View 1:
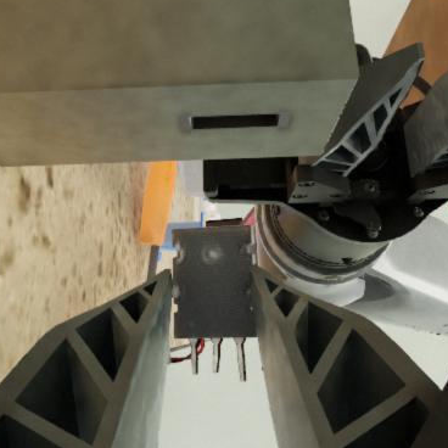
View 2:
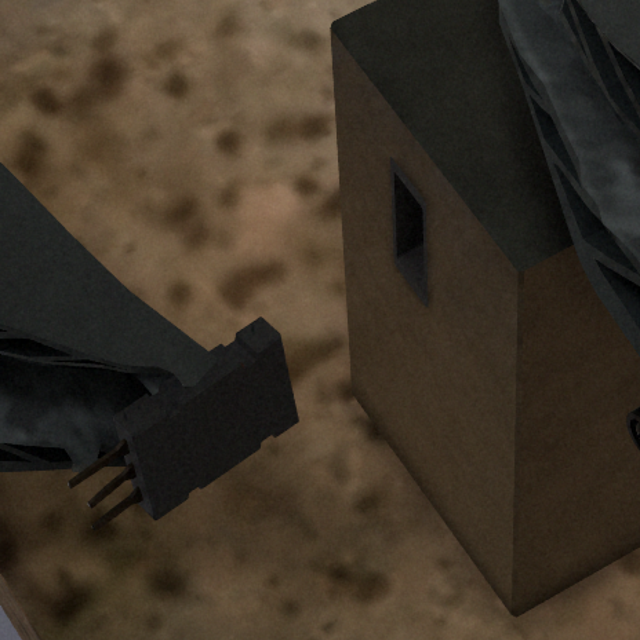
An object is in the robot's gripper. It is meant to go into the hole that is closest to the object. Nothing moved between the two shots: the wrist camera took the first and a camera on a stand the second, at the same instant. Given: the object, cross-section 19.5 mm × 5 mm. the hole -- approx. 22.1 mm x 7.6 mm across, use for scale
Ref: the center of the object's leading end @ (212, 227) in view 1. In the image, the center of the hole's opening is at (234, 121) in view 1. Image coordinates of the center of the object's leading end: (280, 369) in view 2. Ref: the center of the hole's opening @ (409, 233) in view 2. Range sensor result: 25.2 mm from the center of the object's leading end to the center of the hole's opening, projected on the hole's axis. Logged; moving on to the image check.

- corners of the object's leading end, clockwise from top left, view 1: (171, 228), (250, 224), (253, 225), (177, 230)
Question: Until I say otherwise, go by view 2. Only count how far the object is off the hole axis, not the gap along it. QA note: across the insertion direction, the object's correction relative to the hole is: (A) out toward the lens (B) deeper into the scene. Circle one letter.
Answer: A
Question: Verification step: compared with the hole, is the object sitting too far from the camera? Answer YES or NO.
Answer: YES
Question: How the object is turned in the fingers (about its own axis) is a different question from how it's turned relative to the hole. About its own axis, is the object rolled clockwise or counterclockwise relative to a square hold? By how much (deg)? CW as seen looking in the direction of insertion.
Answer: counterclockwise, 11.7°
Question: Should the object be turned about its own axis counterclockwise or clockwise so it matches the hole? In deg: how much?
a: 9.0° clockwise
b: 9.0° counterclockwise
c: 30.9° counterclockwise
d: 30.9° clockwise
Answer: a
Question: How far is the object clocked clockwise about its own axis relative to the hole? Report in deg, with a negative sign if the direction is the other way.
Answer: -9.0
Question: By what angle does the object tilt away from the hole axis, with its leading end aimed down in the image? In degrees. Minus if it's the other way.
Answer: -6.3
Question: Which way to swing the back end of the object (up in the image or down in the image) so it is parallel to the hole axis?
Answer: up
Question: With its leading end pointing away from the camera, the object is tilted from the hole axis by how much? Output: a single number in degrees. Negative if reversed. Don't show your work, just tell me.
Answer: 4.3
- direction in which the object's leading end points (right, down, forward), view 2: [0.76, -0.53, 0.38]
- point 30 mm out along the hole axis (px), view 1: (239, 241)
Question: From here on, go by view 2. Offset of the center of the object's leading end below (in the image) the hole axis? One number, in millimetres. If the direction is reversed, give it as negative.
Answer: 9
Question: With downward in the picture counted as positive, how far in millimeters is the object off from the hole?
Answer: +9 mm
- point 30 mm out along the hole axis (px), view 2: (226, 329)
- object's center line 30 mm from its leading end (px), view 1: (217, 357)
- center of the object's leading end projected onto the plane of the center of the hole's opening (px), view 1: (210, 132)
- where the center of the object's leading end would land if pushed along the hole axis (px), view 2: (433, 288)
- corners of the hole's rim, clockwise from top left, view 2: (393, 170), (422, 208), (424, 295), (396, 258)
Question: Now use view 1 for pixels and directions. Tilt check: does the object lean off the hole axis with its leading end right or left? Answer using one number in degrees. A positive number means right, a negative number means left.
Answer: -0.7
